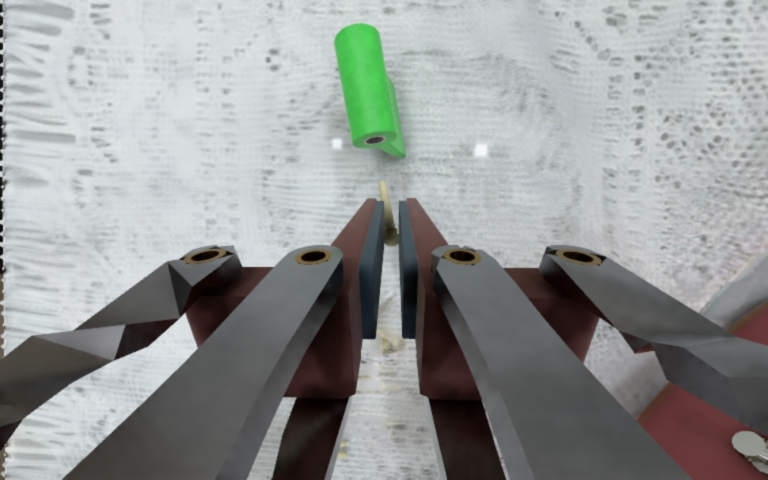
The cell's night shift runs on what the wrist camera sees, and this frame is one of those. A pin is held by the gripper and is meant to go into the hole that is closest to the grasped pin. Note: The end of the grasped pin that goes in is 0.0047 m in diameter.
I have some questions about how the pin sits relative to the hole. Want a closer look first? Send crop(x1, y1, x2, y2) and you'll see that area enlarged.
crop(300, 110, 450, 260)
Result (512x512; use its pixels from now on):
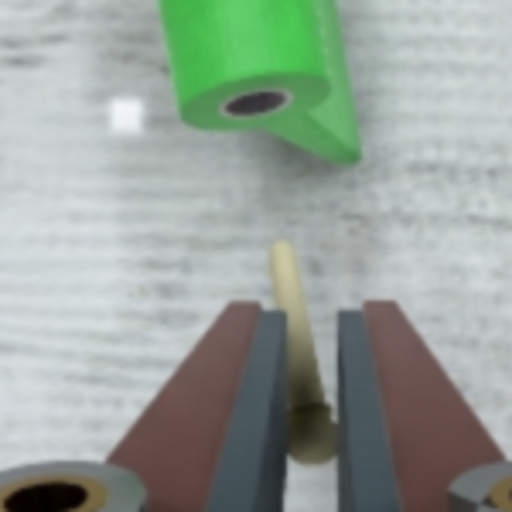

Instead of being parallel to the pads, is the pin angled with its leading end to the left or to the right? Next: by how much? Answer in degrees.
Left, 10°

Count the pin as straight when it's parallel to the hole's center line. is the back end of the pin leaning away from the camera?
no

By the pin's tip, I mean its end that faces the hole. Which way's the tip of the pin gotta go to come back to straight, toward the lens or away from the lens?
Toward
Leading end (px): (279, 243)
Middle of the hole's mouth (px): (255, 104)
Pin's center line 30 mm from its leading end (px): (316, 463)
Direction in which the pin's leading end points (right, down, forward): [-0.16, -0.97, 0.18]

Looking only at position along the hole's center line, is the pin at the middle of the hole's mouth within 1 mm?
No
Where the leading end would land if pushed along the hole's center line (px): (255, 108)
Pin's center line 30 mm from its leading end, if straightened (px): (319, 465)
